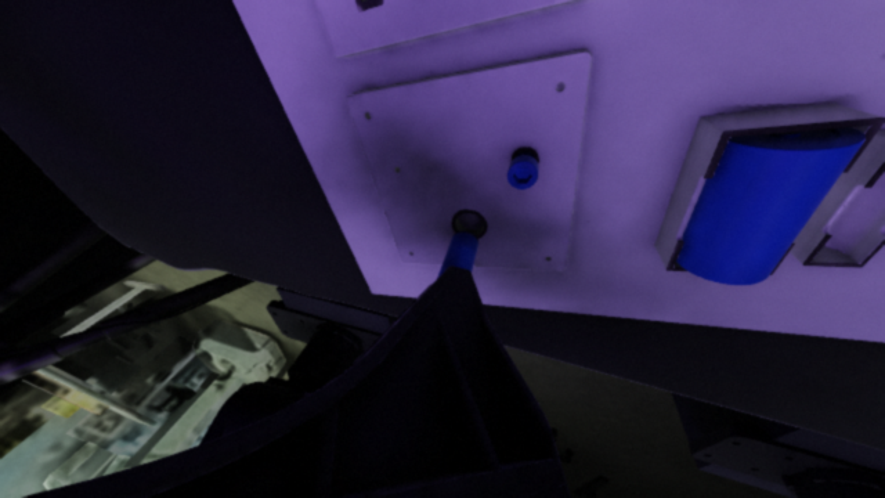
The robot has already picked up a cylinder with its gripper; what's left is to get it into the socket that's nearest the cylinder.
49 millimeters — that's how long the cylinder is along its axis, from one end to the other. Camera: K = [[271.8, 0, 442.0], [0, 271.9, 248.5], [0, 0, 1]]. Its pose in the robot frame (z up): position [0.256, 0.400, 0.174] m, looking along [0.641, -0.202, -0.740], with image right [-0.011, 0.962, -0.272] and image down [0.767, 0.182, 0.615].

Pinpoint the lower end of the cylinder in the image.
(465, 241)
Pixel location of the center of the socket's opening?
(469, 225)
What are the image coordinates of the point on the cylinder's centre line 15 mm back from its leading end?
(460, 257)
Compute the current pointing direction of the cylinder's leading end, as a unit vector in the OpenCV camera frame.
[0.25, -0.63, 0.74]
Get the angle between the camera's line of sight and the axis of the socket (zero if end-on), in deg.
35.6
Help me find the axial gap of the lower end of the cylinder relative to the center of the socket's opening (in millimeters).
8.4
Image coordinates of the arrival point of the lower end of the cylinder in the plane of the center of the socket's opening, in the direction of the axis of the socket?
(468, 233)
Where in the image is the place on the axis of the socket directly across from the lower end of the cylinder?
(466, 233)
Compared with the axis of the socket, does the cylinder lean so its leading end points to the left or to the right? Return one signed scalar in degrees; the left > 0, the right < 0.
1.4
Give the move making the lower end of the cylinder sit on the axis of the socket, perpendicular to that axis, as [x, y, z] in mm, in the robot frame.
[-5.8, 0.3, 0.0]
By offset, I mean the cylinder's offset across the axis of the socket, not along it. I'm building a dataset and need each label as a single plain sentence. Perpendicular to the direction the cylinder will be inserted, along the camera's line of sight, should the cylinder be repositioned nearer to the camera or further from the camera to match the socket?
It should be repositioned nearer to the camera.
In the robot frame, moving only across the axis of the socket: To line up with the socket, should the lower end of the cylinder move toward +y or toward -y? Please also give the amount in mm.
0.3 mm +y
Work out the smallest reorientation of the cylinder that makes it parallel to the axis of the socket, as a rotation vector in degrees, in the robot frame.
[1, -1, 0]
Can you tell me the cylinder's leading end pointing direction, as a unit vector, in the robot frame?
[-0.01, -0.02, -1.00]
